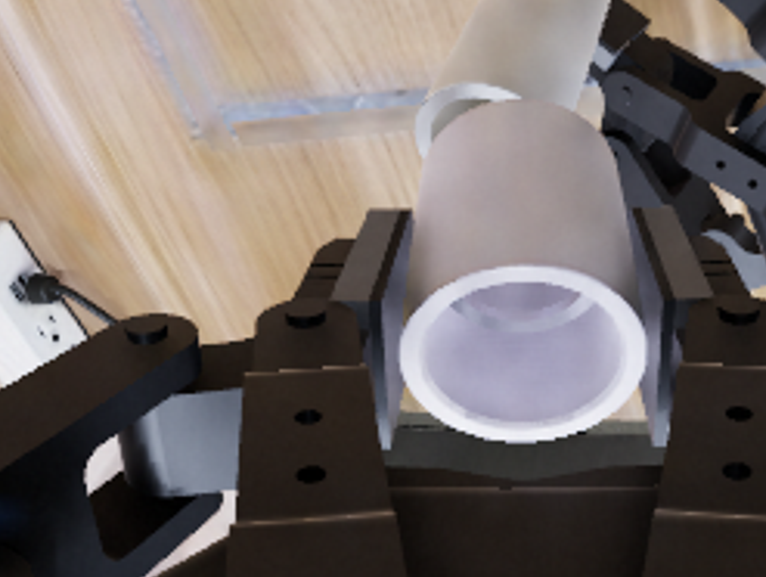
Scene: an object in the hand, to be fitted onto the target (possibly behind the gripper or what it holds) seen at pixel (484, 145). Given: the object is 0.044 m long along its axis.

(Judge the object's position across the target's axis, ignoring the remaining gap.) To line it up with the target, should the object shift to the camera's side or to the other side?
the other side
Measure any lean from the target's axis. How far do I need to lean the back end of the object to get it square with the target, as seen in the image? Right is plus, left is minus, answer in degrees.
-12°
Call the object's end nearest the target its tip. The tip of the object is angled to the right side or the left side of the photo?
It is angled to the left side.
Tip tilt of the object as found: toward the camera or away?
As found, the tip is tilted 12° away from the camera.
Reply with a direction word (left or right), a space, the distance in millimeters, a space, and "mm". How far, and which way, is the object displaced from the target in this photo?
right 8 mm
